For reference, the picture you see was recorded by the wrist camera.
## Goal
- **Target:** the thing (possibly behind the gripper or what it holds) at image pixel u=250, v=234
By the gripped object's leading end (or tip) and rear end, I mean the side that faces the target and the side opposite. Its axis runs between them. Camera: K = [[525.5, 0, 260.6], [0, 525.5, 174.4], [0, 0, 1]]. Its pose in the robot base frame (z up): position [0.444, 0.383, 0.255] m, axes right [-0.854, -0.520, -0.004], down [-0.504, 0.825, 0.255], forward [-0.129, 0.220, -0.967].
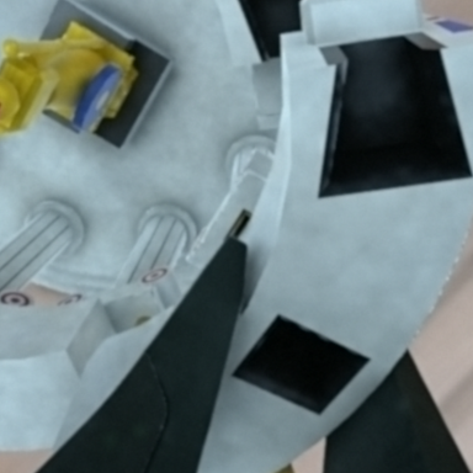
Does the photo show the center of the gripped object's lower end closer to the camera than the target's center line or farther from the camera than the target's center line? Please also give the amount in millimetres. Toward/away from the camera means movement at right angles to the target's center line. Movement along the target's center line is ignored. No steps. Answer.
Closer, 13.4 mm

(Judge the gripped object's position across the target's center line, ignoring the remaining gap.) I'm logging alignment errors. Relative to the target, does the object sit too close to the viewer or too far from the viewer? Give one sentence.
It sits too close to the viewer.

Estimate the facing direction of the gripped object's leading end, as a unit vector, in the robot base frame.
[0.09, -0.14, -0.99]

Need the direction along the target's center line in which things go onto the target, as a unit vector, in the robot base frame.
[0.00, 0.00, -1.00]

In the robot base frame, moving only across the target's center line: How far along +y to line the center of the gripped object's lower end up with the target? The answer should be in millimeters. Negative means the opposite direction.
13.3

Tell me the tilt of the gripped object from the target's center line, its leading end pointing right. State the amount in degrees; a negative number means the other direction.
-1

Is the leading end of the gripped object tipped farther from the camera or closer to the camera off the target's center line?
Closer

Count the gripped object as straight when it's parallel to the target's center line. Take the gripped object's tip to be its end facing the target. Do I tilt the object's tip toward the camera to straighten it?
No.
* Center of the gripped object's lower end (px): [262, 247]
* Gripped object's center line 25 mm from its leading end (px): [263, 327]
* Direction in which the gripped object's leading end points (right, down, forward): [0.00, -0.42, 0.91]
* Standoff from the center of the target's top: 41.3 mm
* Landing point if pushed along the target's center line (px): [263, 191]
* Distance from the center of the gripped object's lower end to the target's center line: 13.8 mm
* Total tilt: 10°
